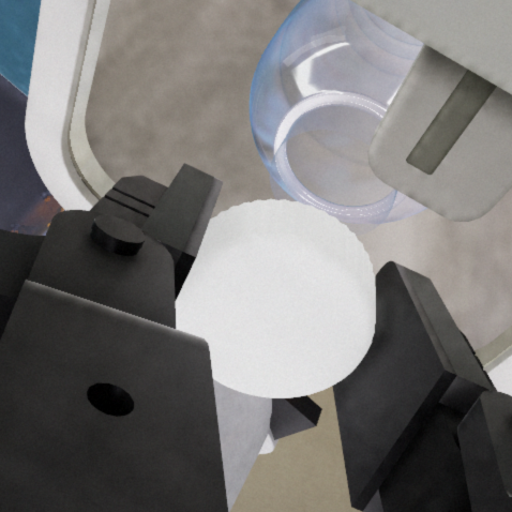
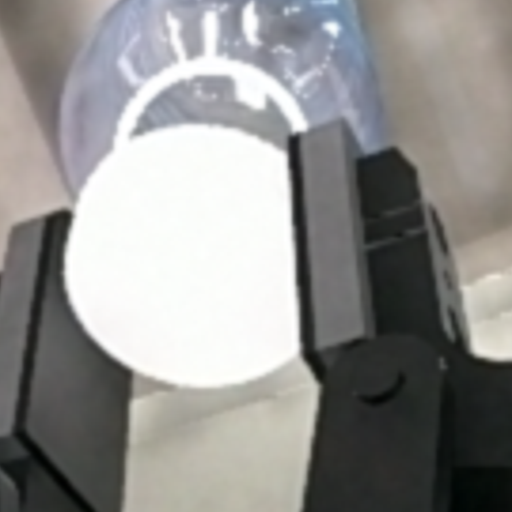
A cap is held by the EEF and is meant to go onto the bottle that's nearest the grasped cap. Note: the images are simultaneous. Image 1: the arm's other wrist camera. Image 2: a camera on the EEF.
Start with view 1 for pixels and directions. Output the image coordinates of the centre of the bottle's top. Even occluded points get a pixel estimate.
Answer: (342, 160)

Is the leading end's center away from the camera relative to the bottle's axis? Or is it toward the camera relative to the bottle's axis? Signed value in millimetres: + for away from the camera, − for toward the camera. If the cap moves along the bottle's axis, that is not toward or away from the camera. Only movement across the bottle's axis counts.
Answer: -1

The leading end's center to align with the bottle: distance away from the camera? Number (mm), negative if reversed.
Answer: 1

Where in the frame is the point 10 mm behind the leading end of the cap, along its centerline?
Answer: (271, 322)

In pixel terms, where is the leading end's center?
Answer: (277, 285)

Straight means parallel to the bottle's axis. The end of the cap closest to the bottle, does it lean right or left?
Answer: It leans left.

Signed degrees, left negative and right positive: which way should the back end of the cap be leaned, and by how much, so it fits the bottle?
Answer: -9°

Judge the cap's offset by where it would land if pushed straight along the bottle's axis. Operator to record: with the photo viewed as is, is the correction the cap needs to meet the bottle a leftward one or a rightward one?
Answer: Rightward

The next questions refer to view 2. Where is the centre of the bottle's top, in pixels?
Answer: (212, 157)

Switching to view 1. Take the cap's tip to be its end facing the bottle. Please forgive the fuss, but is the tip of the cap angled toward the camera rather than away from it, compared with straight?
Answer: No

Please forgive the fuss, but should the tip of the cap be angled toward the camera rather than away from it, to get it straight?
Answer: Yes

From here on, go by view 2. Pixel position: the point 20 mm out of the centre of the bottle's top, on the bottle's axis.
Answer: (202, 189)

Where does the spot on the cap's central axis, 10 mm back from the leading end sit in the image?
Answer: (194, 282)

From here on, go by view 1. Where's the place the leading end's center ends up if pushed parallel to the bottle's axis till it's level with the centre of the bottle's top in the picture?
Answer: (339, 153)

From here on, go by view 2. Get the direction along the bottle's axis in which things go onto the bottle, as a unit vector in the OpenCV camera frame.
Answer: [0.02, -0.18, 0.98]

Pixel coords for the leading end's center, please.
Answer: (203, 236)

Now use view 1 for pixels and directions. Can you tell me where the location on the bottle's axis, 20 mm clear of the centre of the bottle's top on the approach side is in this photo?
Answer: (316, 217)

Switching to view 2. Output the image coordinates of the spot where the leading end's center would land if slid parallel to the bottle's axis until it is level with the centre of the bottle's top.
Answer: (224, 161)

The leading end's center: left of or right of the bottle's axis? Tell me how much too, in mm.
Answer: Right, 2 mm

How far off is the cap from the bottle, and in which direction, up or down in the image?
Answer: 1 mm down

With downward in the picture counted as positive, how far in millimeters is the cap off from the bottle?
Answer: +1 mm
